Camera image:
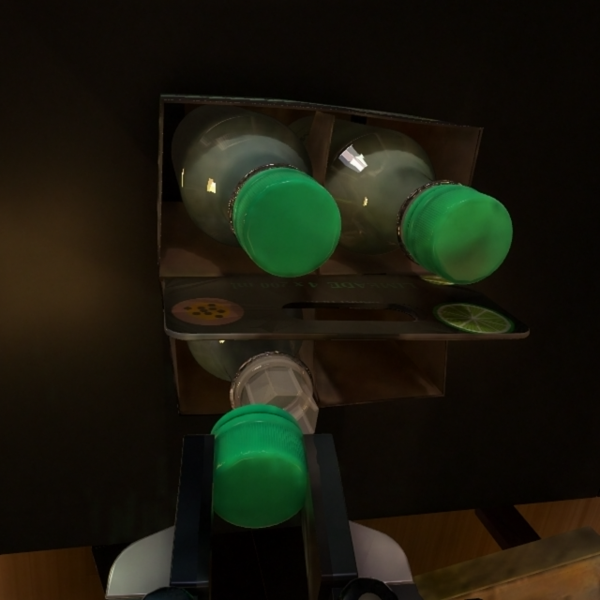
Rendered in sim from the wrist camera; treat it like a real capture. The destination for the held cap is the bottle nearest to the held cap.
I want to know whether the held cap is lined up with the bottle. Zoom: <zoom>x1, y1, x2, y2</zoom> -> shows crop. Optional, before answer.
<zoom>130, 310, 350, 530</zoom>
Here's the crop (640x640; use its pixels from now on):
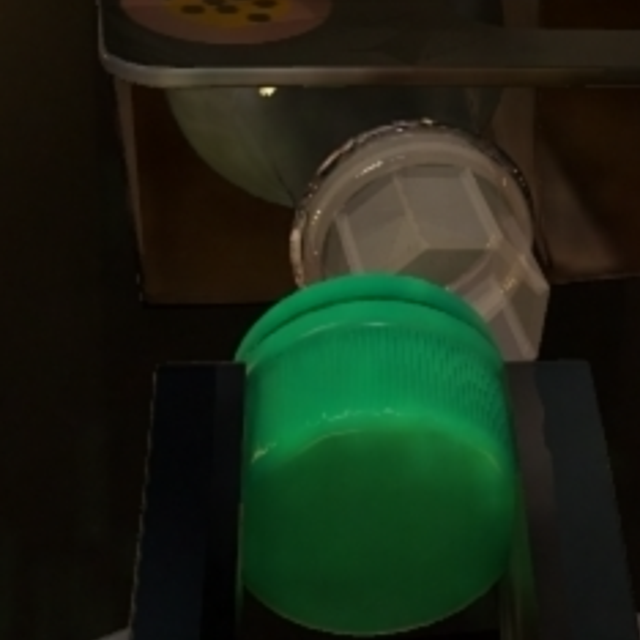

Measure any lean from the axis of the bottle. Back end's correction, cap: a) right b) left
a

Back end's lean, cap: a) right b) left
b

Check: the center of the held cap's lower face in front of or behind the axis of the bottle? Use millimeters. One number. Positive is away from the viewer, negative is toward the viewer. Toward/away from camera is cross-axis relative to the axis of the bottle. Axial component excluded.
-3.8

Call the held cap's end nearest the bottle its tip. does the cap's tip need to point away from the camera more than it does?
yes

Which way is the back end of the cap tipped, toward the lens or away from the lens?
Away from the lens

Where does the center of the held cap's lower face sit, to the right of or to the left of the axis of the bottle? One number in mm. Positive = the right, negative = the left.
-9.0

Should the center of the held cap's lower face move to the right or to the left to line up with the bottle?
right

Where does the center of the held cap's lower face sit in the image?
[367, 381]

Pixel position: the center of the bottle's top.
[449, 324]

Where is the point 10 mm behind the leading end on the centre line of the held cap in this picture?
[372, 461]

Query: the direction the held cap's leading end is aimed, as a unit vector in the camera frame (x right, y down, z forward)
[-0.12, -0.45, 0.88]

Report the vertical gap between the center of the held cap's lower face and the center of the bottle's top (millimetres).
9.1

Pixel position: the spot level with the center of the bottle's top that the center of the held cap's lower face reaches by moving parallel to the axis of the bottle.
[351, 326]

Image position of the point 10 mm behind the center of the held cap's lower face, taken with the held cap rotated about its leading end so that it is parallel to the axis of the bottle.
[387, 450]
